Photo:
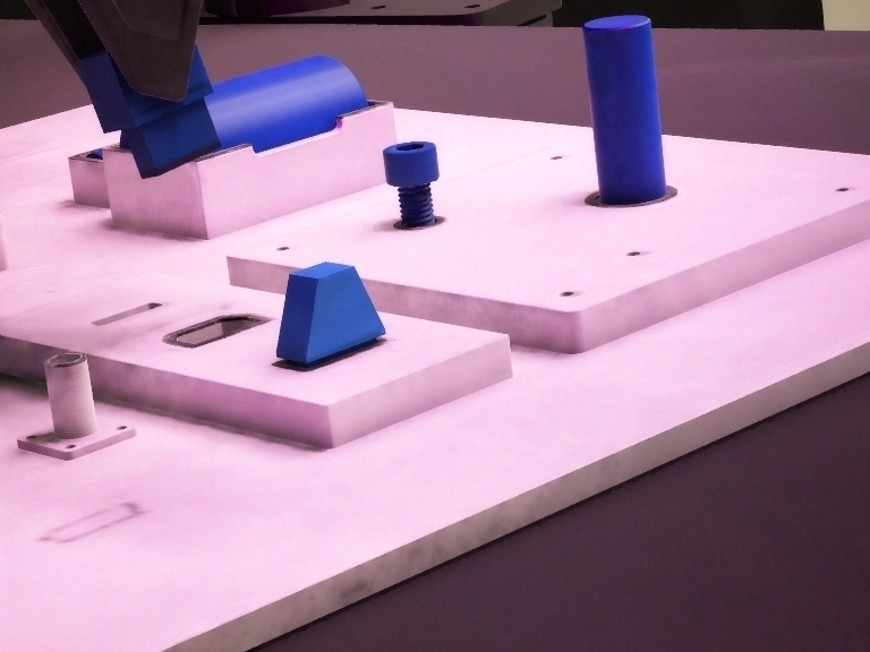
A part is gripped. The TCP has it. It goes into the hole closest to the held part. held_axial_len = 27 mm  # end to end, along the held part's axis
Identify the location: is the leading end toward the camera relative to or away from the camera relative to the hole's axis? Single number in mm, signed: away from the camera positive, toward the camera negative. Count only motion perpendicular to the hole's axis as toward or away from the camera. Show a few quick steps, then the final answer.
Leading end at (177, 163), hole at (213, 329)
Gap along the axis ≈ 35.4 mm
Pushed straight in, it lands at (201, 329)
Its miss has a component of 1.2 px away from the camera
Scale that way ≈ 1.27 px/mm
Offset = 1.2 / 1.27 = 0.9 mm
So: 0.9
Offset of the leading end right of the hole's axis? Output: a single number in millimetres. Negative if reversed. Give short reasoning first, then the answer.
Leading end at (177, 163), hole at (213, 329)
Gap along the axis ≈ 35.4 mm
Pushed straight in, it lands at (201, 329)
Its miss has a component of 12.2 px left
Scale that way ≈ 4.85 px/mm
Offset = 12.2 / 4.85 = 2.5 mm
So: -2.5
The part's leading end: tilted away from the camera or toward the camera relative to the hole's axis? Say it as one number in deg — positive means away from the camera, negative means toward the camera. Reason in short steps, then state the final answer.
Leading end at (177, 163)
10 mm back along its center line: (160, 117)
If it were straight, that would be at (171, 115)
The difference has a component of 0.8 px away from the camera
At about 0.93 px/mm, that's 0.8 / 0.93 = 0.9 mm
Its top leans asin(0.9 / 10) = 5° that way, so its leading end points toward the camera
So: -5
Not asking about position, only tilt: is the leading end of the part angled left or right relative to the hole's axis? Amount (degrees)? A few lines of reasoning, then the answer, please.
Leading end at (177, 163)
10 mm back along its center line: (160, 117)
If it were straight, that would be at (171, 115)
The difference has a component of 10.5 px left
At about 4.95 px/mm, that's 10.5 / 4.95 = 2.1 mm
Its top leans asin(2.1 / 10) = 12° that way, so its leading end points right
So: Right, 12°
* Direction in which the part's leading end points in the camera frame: [0.33, 0.92, 0.20]
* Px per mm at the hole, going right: 4.9
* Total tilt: 13°
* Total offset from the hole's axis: 2.7 mm
